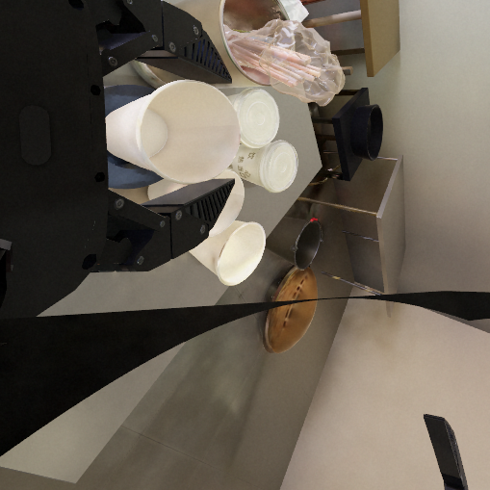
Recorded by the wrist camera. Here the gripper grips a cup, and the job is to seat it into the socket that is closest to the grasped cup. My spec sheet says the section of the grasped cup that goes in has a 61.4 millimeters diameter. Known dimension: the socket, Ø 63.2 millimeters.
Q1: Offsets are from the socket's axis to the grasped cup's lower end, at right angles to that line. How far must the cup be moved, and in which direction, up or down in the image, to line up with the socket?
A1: 3.5 mm down
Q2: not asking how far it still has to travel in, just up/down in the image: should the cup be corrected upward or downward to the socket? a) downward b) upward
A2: a
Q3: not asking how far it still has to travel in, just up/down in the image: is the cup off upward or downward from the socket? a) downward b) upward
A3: b
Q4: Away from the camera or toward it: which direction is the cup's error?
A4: Toward the camera.
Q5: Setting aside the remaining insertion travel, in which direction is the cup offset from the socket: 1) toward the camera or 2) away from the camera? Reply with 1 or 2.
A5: 1
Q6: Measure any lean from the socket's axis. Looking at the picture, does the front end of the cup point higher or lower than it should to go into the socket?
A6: lower
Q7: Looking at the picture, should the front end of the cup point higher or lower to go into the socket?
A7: higher
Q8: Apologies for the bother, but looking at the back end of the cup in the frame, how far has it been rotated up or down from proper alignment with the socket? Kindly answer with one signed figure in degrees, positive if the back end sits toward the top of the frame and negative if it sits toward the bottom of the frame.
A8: +4°
